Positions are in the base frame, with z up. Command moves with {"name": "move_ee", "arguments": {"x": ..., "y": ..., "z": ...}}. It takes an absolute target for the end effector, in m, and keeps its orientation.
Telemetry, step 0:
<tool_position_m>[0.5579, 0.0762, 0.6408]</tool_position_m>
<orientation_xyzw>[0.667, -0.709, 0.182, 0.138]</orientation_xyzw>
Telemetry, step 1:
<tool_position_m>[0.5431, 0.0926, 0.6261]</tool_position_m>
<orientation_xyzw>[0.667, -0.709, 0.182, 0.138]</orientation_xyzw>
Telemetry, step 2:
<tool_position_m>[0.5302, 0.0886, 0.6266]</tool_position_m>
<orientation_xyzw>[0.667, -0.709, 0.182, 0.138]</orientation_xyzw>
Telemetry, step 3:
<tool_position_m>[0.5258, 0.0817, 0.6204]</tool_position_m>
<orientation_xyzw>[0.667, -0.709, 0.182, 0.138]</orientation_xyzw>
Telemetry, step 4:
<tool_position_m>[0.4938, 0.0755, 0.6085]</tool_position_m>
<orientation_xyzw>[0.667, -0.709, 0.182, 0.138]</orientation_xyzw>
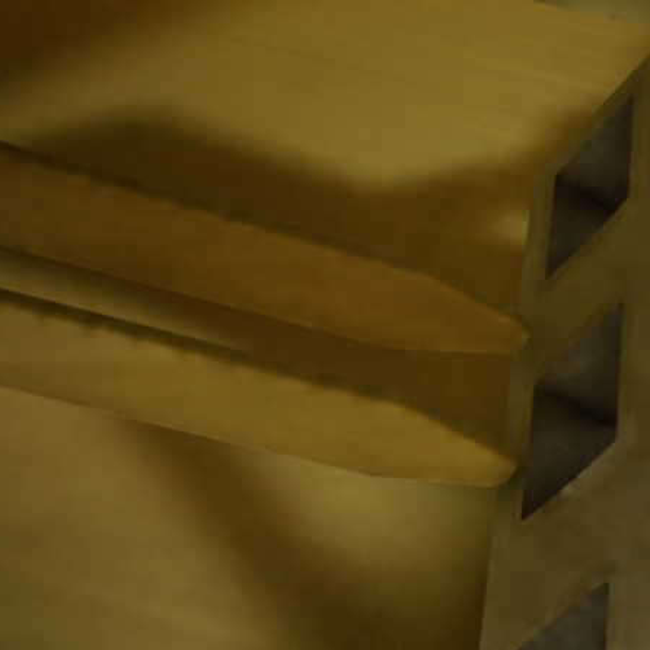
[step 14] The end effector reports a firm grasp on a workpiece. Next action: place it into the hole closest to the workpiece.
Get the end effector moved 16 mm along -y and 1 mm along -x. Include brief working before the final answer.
Now at [0.4938, 0.0755, 0.6085]
Move by [-0.0010, -0.0160, 0.0000]
x: 0.4938 - 0.0010 = 0.4928
y: 0.0755 - 0.0160 = 0.0595
z: 0.6085 + 0.0000 = 0.6085
Answer: {"name": "move_ee", "arguments": {"x": 0.4928, "y": 0.0595, "z": 0.6085}}
